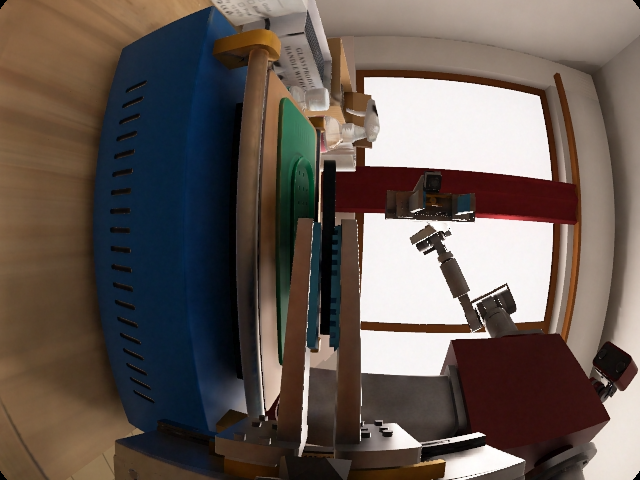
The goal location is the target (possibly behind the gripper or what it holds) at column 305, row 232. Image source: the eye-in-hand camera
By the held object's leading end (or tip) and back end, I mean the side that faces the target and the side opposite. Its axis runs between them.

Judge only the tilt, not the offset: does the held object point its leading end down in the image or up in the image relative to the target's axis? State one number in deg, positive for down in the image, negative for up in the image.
+1
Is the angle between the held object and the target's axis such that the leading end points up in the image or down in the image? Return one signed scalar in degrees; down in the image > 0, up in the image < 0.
+1
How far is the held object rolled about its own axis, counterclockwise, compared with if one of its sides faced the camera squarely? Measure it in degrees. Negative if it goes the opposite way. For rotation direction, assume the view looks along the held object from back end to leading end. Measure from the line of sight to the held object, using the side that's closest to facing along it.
+6
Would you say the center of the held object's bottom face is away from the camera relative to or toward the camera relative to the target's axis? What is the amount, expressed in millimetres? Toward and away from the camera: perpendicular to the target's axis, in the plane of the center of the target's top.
Hard to tell from this view: probably between 7.0 mm toward and 5.0 mm away. I'd look again from closer, or from another side.
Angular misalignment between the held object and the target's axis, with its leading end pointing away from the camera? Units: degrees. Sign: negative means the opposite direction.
-9
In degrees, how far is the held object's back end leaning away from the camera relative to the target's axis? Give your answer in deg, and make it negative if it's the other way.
+9
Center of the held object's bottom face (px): [326, 233]
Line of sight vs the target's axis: 75°
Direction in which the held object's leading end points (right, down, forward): [-1.00, -0.03, 0.05]
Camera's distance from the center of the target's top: 19.2 cm
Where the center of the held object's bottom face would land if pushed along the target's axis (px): [303, 232]
